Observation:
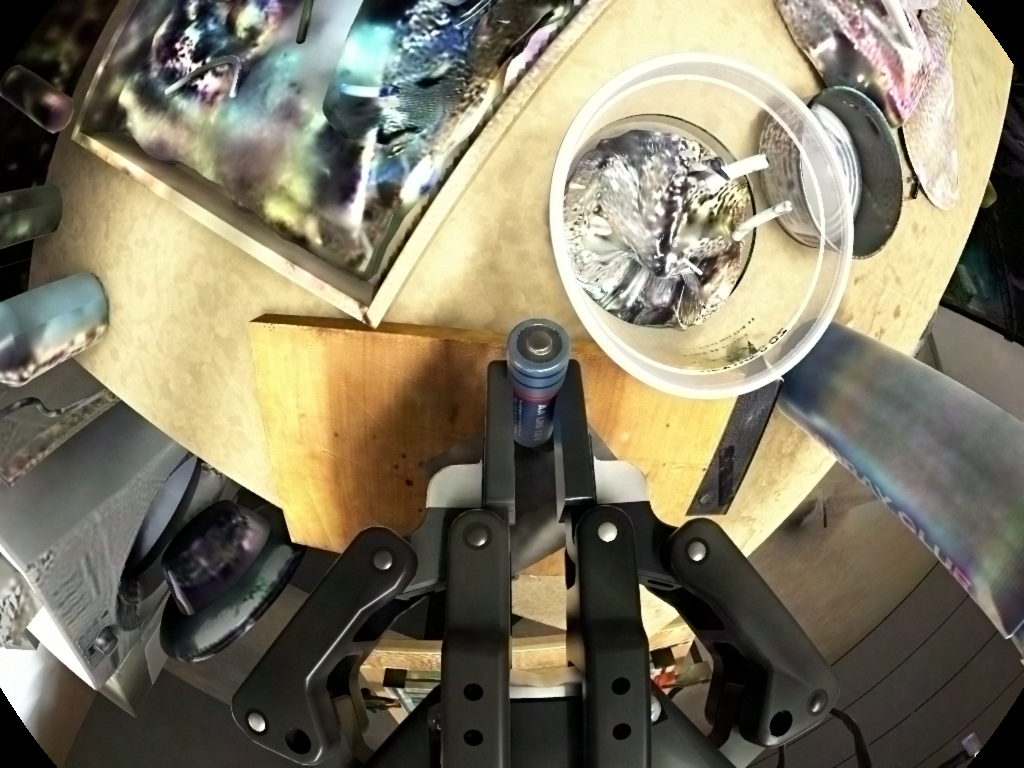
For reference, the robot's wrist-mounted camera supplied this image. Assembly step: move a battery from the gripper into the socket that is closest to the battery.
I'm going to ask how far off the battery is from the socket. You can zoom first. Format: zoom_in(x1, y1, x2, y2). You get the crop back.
zoom_in(410, 310, 620, 520)
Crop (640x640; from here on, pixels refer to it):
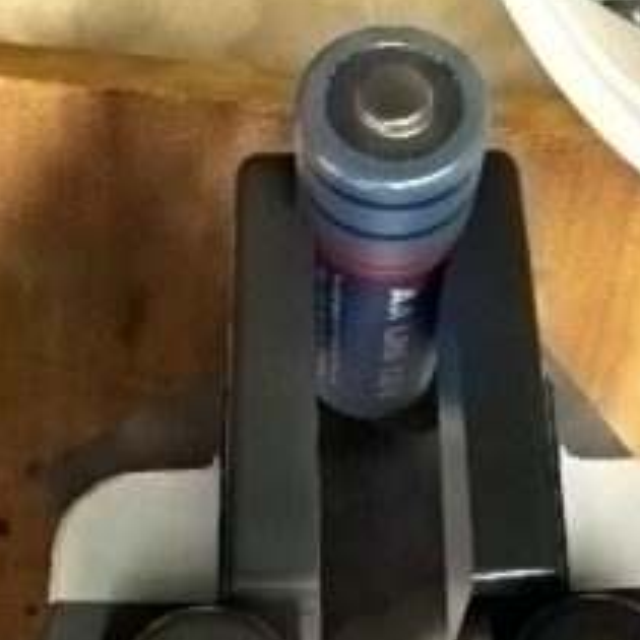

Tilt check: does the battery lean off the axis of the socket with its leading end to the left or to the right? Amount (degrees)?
Left, 9°

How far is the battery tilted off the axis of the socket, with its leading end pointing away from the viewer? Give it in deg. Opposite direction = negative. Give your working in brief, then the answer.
If it were straight, the battery would be seen about 35° from end-on
It's seen about 21° from end-on
Its back end leans 35 - 21 = 14° toward the viewer, so its leading end points away from the viewer
=> 14

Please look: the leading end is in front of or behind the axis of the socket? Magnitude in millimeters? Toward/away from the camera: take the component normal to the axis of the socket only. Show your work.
Leading end at (368, 357), socket at (414, 371)
Gap along the axis ≈ 2.4 mm
Pushed straight in, it lands at (372, 369)
Its miss has a component of 13.9 px away from the viewer
Scale that way ≈ 7.85 px/mm
Offset = 13.9 / 7.85 = 1.8 mm
=> Behind, 1.8 mm

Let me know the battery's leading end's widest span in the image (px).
131 px

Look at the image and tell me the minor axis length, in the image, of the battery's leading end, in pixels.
122 px

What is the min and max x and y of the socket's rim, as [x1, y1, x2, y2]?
[344, 313, 485, 433]

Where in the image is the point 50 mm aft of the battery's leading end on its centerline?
(394, 94)

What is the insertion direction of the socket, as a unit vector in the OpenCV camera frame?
[0.21, 0.62, 0.75]

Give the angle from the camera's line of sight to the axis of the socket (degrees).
33°

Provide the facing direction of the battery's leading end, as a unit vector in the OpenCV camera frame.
[0.01, 0.46, 0.89]

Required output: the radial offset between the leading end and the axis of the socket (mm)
4.5 mm

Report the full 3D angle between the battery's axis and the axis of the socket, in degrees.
17°
